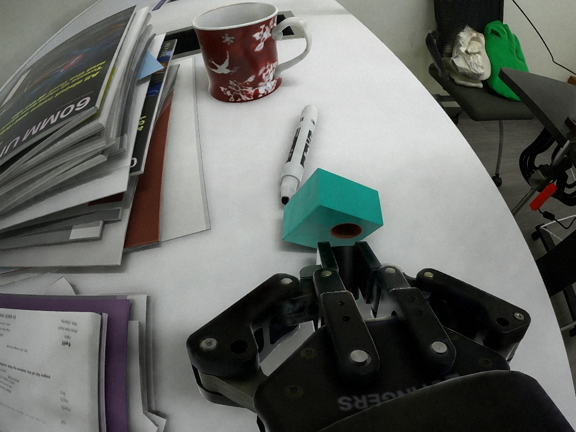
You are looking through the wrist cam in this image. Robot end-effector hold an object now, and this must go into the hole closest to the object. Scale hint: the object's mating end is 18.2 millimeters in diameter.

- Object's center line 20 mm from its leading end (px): (344, 279)
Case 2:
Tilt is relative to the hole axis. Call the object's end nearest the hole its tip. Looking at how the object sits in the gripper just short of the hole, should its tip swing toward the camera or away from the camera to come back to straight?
Its tip should swing 23° away from the camera.
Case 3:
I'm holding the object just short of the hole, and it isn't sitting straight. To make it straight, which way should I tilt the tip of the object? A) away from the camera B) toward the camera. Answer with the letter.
A
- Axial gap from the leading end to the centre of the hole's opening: 7.8 mm
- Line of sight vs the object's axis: 87°
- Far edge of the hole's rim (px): (346, 238)
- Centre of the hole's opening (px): (346, 231)
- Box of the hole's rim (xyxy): [330, 223, 361, 238]
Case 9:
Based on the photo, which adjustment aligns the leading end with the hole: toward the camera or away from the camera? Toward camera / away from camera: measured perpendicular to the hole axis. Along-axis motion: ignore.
Toward
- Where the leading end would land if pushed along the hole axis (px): (342, 235)
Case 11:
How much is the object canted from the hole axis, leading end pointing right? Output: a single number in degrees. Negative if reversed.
2
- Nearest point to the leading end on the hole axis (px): (347, 242)
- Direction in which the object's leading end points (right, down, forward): [-0.01, -0.99, 0.16]
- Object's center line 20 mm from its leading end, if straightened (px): (345, 277)
